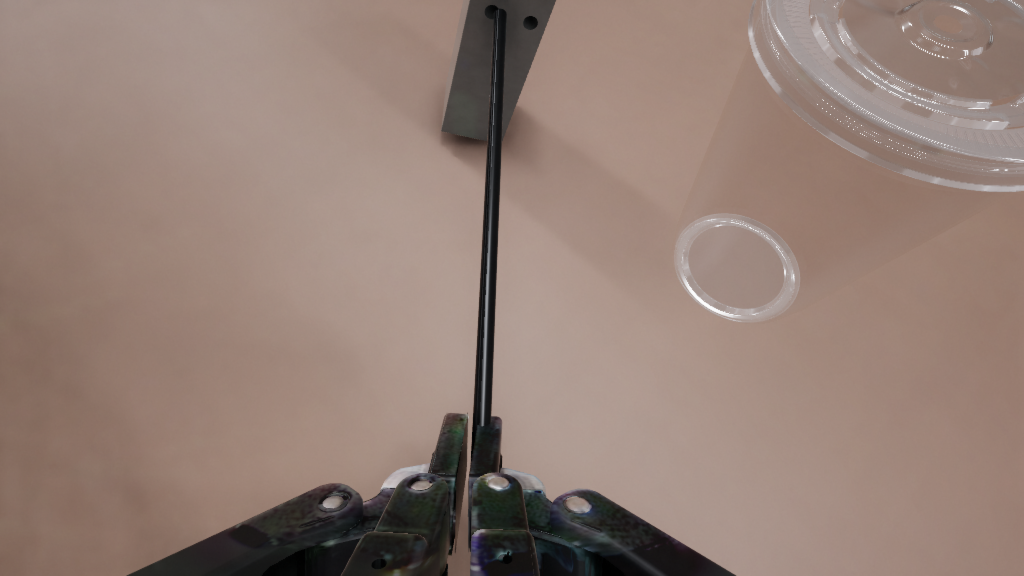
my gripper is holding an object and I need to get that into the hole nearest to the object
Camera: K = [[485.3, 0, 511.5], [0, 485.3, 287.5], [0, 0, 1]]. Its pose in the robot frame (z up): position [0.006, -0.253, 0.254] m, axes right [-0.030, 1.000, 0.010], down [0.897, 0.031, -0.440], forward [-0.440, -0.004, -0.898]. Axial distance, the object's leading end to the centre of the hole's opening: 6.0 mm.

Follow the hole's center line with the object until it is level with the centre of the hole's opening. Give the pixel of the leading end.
(500, 5)
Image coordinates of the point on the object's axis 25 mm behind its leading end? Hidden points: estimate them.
(498, 56)
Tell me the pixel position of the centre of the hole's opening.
(492, 12)
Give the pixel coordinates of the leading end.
(500, 14)
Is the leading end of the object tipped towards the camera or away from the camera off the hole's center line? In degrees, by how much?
4° towards
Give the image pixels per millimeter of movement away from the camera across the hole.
2.1
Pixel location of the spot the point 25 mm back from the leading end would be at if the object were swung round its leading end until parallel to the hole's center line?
(498, 52)
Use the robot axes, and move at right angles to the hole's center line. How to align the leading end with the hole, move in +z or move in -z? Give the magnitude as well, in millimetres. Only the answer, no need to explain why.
3.2 mm -z
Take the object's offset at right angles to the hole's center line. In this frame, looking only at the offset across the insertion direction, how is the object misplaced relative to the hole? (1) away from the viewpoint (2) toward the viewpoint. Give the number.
2
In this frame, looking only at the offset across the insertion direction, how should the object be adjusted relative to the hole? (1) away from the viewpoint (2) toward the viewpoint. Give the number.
1
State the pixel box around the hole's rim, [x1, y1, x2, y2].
[484, 4, 499, 19]
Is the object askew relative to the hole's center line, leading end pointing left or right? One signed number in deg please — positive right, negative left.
0
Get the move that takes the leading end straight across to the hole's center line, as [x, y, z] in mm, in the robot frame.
[0.1, -3.9, -3.2]
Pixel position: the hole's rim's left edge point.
(484, 11)
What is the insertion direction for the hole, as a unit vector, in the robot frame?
[-1.00, -0.02, 0.00]
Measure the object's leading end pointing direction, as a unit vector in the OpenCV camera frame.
[0.02, -0.93, 0.37]
